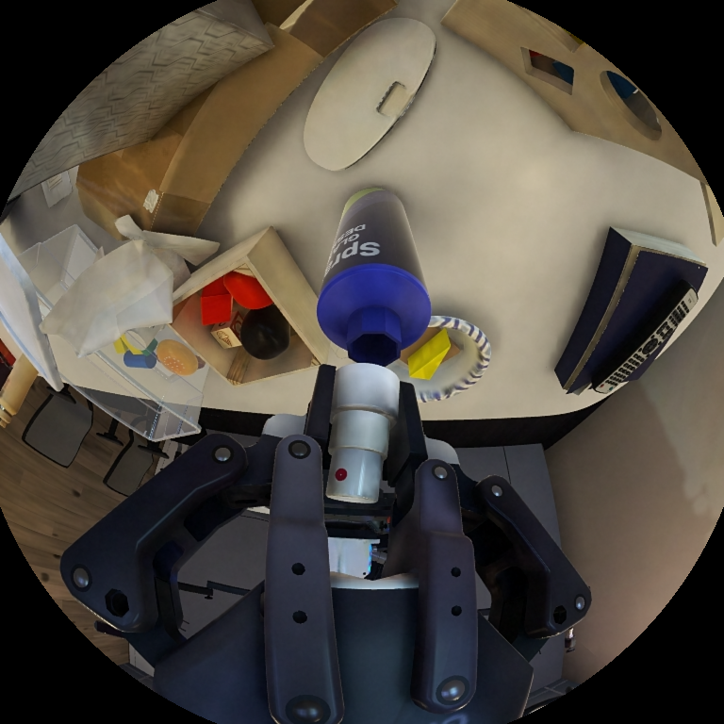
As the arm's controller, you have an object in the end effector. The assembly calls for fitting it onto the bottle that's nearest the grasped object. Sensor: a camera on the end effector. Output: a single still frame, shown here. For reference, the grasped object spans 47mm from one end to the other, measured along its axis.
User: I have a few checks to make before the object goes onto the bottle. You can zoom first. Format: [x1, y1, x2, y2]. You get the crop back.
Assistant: [250, 280, 500, 530]
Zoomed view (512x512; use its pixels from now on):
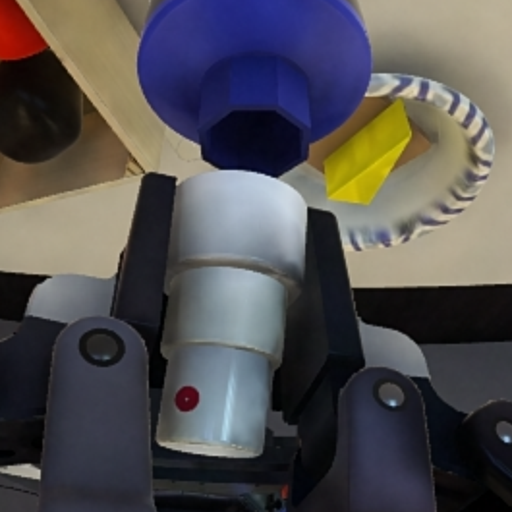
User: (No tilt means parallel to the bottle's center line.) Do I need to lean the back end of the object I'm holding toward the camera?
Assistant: Yes.
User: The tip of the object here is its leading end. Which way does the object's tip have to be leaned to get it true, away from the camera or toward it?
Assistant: Away
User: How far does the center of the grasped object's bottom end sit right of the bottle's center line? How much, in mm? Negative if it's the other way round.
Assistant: -3.0
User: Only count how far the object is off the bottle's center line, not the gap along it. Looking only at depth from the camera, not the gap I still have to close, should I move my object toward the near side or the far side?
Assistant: Toward the near side.
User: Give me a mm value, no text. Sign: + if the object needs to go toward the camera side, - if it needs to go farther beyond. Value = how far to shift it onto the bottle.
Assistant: 11.4
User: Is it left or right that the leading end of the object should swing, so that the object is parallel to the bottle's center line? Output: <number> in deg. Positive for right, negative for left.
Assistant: -4
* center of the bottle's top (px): (254, 145)
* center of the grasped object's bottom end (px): (238, 208)
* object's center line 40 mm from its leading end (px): (216, 411)
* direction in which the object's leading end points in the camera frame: [0.10, -0.81, 0.58]
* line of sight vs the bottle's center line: 47 deg
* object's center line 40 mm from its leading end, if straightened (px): (231, 408)
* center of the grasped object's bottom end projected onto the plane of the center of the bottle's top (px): (239, 182)
